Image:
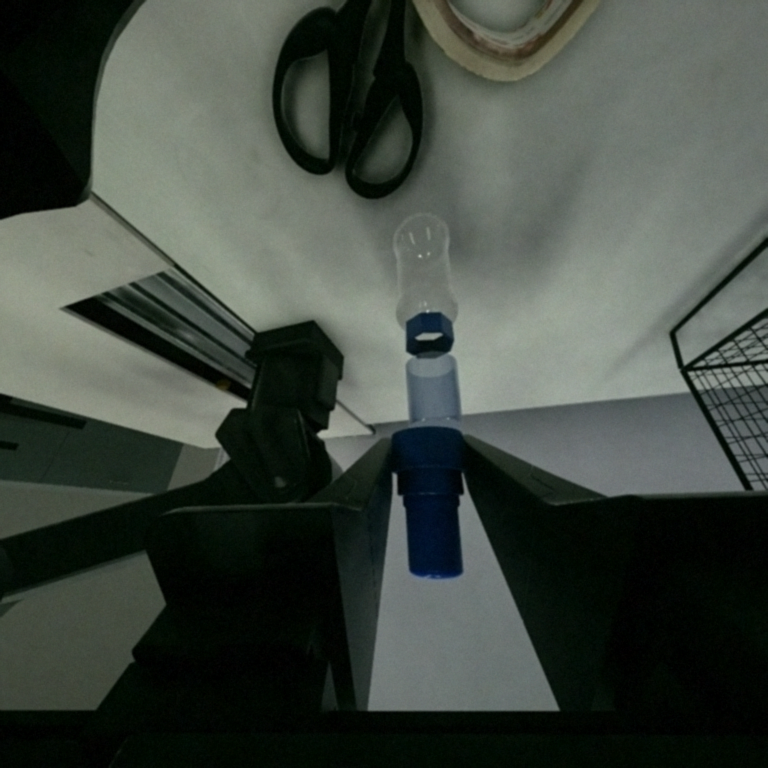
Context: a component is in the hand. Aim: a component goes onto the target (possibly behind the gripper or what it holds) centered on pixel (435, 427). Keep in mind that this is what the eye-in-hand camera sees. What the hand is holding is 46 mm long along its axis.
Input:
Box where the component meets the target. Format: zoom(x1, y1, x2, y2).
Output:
zoom(320, 350, 580, 610)
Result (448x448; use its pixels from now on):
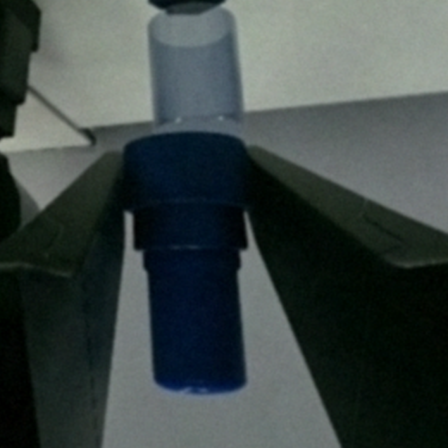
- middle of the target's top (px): (199, 133)
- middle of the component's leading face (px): (182, 147)
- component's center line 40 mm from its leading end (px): (197, 353)
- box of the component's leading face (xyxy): [122, 129, 245, 162]
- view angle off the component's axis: 75 degrees
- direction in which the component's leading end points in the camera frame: [0.00, -0.90, 0.44]
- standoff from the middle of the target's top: 2.8 mm
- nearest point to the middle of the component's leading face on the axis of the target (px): (200, 145)
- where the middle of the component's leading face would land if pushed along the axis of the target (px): (182, 136)
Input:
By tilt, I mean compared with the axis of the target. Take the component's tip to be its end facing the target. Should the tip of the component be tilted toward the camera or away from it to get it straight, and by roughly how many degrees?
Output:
Away from the camera, 2°
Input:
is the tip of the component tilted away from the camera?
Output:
no
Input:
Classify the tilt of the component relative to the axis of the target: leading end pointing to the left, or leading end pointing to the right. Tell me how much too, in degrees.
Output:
left, 1 degree
